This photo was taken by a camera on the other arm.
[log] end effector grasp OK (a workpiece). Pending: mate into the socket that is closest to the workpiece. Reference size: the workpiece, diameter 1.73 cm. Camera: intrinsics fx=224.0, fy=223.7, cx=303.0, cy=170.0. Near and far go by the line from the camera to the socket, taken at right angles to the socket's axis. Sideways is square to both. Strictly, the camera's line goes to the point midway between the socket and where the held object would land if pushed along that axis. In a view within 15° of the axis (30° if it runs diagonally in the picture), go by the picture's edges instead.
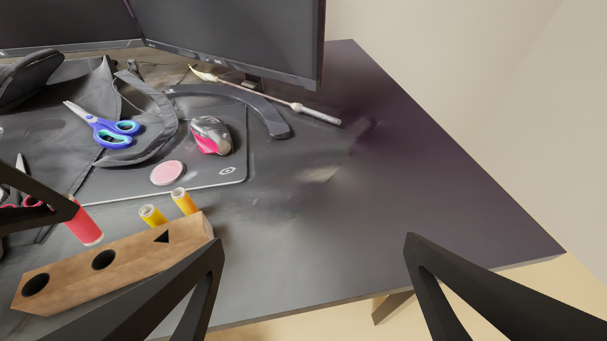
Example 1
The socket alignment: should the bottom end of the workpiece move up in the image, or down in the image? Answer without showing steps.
Down
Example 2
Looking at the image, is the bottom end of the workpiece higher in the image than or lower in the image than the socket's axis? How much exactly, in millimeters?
Higher, 10.4 mm
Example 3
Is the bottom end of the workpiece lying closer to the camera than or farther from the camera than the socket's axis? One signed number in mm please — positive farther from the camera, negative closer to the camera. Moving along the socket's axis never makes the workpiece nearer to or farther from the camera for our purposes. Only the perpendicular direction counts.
-1.1
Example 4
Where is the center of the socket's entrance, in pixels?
(103,259)
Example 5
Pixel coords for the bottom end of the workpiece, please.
(94,239)
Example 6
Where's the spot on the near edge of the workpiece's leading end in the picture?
(99,242)
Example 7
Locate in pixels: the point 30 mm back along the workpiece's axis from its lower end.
(77,220)
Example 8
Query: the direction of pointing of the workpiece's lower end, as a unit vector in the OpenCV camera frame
[-0.02, 0.80, 0.60]
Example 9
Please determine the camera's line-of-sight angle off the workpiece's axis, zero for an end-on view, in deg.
52 deg
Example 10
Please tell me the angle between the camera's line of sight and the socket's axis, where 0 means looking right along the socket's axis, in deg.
45 deg
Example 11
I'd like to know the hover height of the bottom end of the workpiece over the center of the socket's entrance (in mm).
30.4 mm
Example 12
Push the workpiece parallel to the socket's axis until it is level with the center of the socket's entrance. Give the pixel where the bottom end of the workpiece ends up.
(113,251)
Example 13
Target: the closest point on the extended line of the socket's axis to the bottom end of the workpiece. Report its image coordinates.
(83,247)
